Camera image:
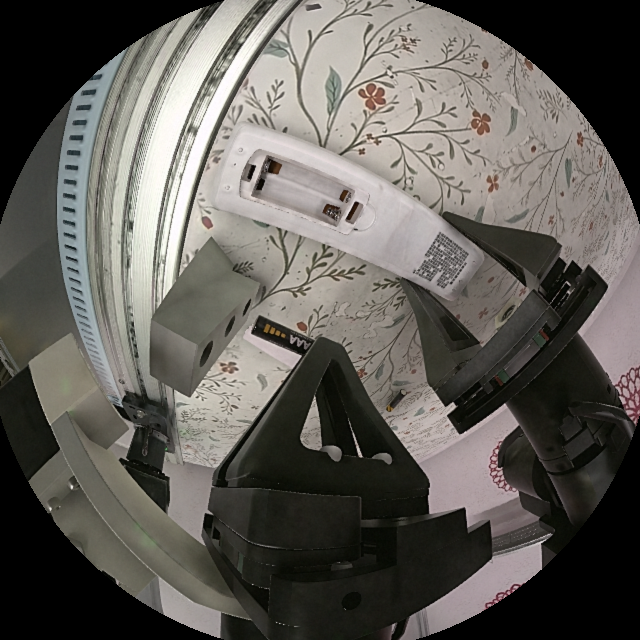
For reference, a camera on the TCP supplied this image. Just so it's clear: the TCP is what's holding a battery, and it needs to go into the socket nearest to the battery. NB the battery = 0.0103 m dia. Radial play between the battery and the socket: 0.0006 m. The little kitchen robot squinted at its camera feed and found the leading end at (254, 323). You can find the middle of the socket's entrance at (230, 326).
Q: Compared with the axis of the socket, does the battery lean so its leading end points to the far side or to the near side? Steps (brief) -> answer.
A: If it were straight, the battery would be seen about 83° from end-on
It's seen about 94° from end-on
Its tail end leans 94 - 83 = 11° to the far side, so its leading end points to the near side
Answer: near side

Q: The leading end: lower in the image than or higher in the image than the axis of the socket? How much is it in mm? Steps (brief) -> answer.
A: Leading end at (254, 323), socket at (230, 326)
Gap along the axis ≈ 10.2 mm
Pushed straight in, it lands at (235, 315)
Its miss has a component of 12.5 px toward the top of the picture
Scale that way ≈ 2.08 px/mm
Offset = 12.5 / 2.08 = 6.0 mm
Answer: 6.0 mm higher
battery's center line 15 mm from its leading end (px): (281, 336)
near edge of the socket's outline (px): (227, 325)
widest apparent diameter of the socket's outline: 24 px
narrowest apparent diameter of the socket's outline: 5 px
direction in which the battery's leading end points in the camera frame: [-0.85, -0.41, -0.32]
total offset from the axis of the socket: 6.1 mm
